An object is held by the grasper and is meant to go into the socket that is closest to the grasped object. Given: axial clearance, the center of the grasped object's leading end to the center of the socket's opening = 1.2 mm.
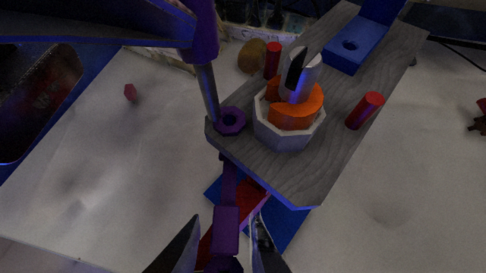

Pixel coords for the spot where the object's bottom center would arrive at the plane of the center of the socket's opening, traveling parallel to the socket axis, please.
(216, 120)
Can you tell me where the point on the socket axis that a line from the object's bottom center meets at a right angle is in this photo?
(229, 117)
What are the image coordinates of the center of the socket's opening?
(229, 118)
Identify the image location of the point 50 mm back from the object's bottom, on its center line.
(194, 29)
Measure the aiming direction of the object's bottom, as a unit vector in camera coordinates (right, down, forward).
[0.02, 0.50, 0.86]
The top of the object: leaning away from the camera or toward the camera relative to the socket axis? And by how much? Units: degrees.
Away, 1°
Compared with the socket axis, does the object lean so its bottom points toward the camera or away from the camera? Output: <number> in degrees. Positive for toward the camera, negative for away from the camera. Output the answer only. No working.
1
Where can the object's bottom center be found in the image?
(215, 119)
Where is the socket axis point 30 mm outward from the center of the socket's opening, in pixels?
(225, 77)
